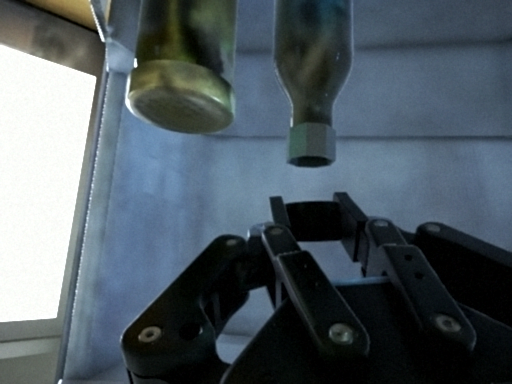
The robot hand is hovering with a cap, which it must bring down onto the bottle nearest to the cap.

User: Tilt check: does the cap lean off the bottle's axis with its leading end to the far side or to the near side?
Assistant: near side
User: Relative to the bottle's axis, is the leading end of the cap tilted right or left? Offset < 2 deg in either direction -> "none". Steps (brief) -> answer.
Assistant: Leading end at (310, 203)
20 mm back along its center line: (312, 241)
If it were straight, that would be at (309, 241)
The difference has a component of 2.6 px right
At about 1.94 px/mm, that's 2.6 / 1.94 = 1.3 mm
Its tail end leans asin(1.3 / 20) = 4° that way, so its leading end points left
Answer: left
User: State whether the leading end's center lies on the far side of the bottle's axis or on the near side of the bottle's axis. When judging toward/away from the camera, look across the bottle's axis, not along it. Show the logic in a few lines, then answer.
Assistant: Leading end at (310, 203), bottle at (310, 162)
Gap along the axis ≈ 20.6 mm
Pushed straight on, it lands at (310, 166)
Its miss has a component of 4.0 px to the far side
Scale that way ≈ 0.5 px/mm
Offset = 4.0 / 0.5 = 8.0 mm
Answer: far side
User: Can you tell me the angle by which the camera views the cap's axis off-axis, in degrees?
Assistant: 85
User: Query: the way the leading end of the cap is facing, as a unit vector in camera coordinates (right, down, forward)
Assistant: [-0.03, -0.99, 0.13]
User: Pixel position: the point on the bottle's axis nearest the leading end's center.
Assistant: (309, 201)
